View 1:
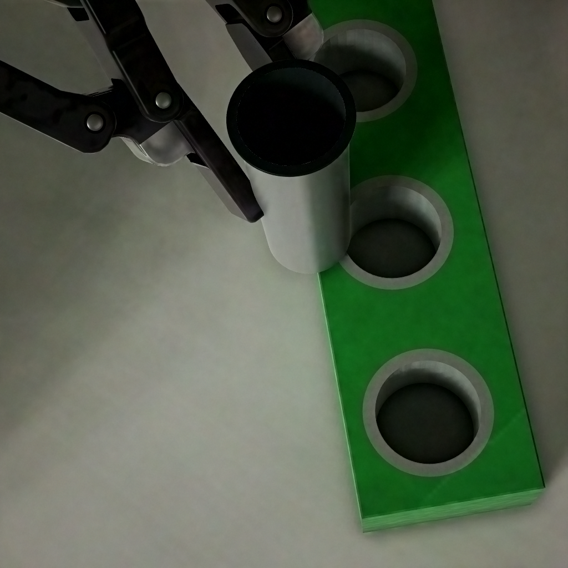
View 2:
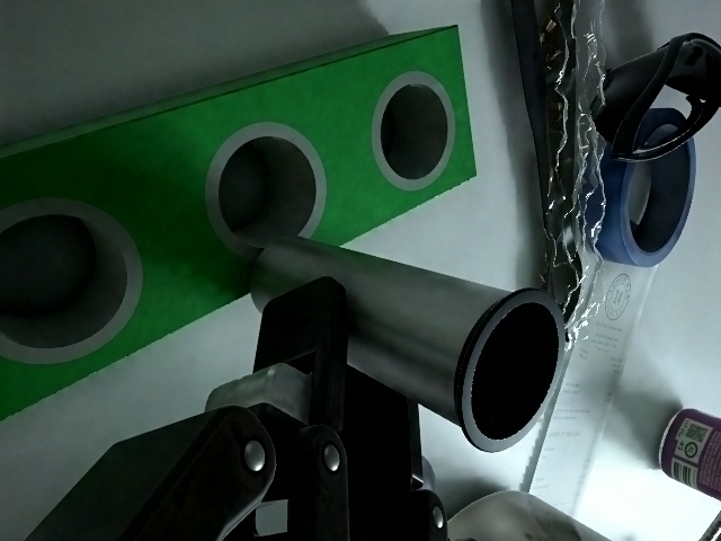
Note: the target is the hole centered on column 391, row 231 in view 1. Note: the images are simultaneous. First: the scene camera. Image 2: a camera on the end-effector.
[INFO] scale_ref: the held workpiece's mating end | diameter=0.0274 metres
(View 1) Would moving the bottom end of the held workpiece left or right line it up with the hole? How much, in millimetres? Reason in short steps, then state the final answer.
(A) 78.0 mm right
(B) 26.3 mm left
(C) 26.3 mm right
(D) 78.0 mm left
Leading end at (309, 235), hole at (391, 231)
Gap along the axis ≈ 1.5 mm
Pushed straight in, it lands at (309, 236)
Its miss has a component of 82.4 px left
Scale that way ≈ 3.13 px/mm
Offset = 82.4 / 3.13 = 26.3 mm
Answer: C
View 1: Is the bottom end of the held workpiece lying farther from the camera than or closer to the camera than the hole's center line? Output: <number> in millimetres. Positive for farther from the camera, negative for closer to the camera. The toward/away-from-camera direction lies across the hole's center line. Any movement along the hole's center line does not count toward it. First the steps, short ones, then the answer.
View 1: leading end at (309, 235), hole at (391, 231)
View 2: leading end at (288, 279), hole at (270, 193)
Let g be the gap along the axis, d the offset away from view 1's camera, and s the offset to the right in view 1
s ≈ -26.3 mm
In view 1 it looks -2.0 mm out along the axis: 0.37 g + 0.92 d + 0.09 s = -2.0
In view 2 it looks 9.9 mm out along the axis: 0.51 g - 0.79 d - 0.34 s = 9.9
Solving: g = 1.5 mm, d = -0.2 mm
Answer: -0.2
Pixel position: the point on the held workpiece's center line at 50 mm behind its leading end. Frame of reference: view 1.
(298, 169)
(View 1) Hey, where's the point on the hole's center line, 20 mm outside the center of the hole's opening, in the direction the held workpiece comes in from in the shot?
(392, 206)
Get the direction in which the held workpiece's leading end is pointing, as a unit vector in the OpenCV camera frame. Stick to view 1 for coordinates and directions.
[0.08, 0.32, 0.94]
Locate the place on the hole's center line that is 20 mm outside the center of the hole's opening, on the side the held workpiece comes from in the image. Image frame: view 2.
(309, 201)
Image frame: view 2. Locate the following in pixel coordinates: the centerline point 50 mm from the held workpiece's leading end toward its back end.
(403, 325)
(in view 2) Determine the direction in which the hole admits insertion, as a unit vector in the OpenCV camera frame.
[-0.63, -0.21, 0.75]
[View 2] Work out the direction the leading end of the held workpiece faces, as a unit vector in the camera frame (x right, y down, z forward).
[-0.63, -0.20, 0.75]
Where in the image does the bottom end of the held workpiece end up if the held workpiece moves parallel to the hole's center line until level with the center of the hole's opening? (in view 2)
(285, 278)
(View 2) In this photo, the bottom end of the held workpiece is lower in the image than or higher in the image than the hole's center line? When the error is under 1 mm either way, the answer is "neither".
Lower
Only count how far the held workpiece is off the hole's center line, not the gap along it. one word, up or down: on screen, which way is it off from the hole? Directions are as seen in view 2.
down
